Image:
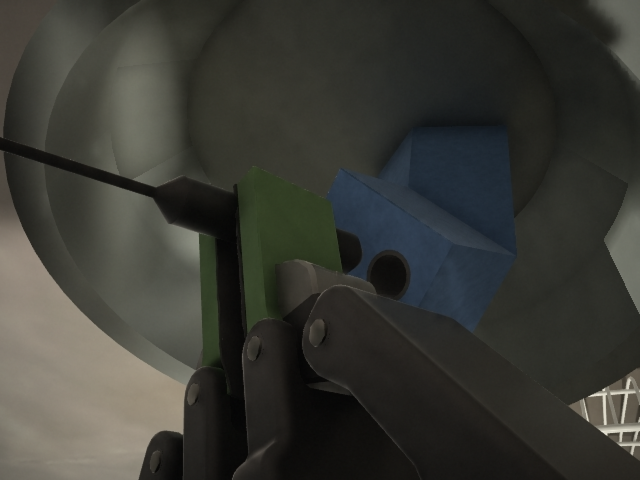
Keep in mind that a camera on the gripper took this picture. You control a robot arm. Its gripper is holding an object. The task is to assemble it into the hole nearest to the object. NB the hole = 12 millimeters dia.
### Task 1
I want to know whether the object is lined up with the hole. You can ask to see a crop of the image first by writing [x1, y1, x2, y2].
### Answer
[310, 210, 430, 330]
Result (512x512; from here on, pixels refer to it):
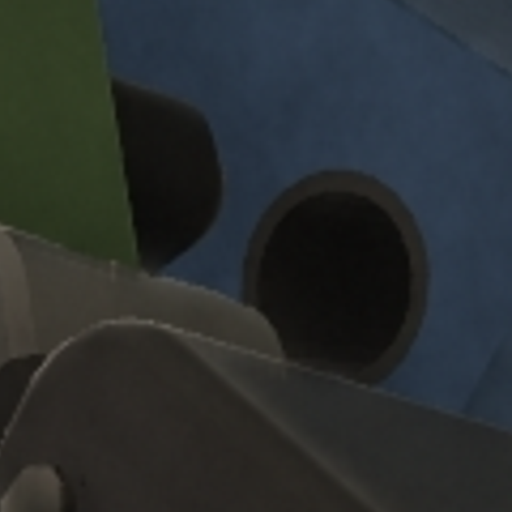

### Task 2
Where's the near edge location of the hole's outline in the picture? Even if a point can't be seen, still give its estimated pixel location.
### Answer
(411,294)

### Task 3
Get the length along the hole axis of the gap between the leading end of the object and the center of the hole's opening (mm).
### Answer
16.3

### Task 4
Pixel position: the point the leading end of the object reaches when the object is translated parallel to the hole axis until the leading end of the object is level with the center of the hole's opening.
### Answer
(351,222)

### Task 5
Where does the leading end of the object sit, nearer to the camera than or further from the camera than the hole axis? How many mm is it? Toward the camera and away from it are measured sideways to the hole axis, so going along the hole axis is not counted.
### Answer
0.9 mm nearer

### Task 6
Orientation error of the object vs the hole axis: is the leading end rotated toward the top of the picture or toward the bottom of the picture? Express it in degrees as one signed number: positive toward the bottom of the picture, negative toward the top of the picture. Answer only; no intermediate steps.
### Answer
8

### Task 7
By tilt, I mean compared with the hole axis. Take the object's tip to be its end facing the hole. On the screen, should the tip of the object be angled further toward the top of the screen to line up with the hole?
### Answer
Yes

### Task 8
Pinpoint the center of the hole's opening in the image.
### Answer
(332,283)

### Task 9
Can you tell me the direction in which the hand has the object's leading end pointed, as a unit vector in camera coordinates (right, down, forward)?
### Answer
[0.80, 0.26, 0.55]

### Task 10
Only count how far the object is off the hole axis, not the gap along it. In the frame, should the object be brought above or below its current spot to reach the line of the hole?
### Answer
Below

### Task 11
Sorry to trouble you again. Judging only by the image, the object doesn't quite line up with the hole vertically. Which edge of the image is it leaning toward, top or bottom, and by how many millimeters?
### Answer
Top, 4.1 mm

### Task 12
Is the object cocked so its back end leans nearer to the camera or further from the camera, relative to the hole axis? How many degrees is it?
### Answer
14° further

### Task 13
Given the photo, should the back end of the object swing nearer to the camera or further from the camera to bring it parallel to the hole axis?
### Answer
nearer

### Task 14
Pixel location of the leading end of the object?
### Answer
(193,199)
